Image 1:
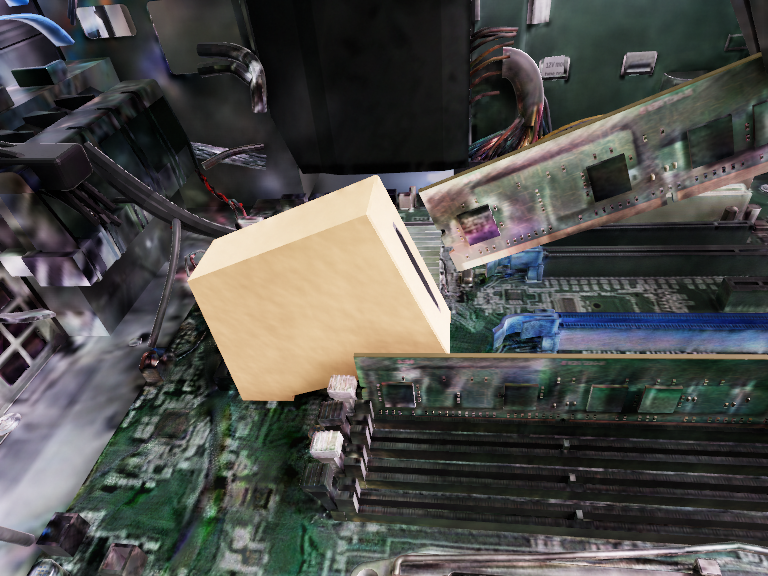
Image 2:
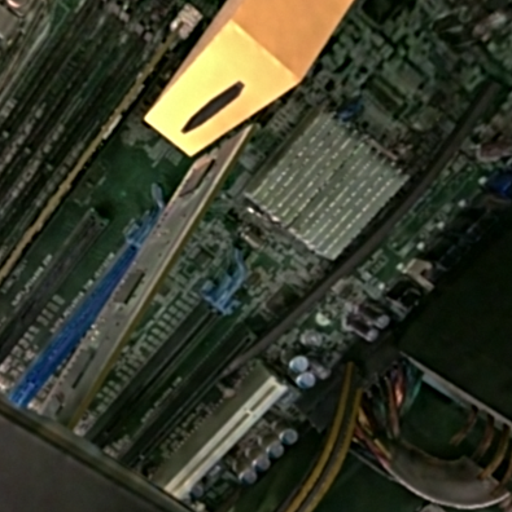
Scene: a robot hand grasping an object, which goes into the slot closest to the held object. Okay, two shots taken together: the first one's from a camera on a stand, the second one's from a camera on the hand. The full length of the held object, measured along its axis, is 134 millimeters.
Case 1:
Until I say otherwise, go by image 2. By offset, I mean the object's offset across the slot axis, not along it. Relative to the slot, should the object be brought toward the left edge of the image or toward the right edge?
It should be brought toward the left edge.
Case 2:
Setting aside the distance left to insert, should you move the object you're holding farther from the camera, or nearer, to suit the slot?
Farther
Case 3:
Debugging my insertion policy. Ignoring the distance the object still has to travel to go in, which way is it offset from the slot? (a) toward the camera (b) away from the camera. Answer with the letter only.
a
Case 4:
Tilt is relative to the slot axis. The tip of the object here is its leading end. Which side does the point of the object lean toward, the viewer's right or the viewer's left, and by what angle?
The viewer's left, 2°
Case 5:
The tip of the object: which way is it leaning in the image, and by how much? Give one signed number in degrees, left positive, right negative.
2°
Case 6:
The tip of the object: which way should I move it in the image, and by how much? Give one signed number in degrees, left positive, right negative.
-2°
